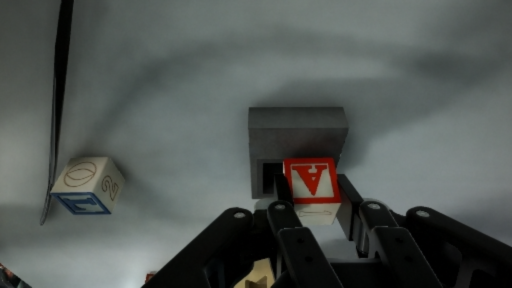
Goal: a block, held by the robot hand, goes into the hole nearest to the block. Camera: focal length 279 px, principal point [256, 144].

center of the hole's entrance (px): [289, 179]
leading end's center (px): [306, 171]
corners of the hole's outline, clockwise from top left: [262, 162], [319, 162], [311, 193], [262, 193]
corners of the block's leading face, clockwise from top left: [283, 158], [333, 156], [325, 182], [282, 183]
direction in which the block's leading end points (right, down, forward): [0.00, -0.79, 0.62]
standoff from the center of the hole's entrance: 1.6 mm
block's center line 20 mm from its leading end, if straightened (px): [309, 198]
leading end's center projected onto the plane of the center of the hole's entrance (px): [305, 169]
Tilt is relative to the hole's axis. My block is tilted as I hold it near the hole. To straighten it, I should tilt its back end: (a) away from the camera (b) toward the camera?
b
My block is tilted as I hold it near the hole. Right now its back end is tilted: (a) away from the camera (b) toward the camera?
a
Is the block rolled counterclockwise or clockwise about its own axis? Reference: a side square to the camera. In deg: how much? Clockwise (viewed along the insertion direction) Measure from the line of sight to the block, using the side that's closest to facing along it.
9° clockwise
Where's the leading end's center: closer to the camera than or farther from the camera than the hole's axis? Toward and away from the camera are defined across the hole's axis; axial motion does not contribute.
closer
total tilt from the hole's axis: 5°
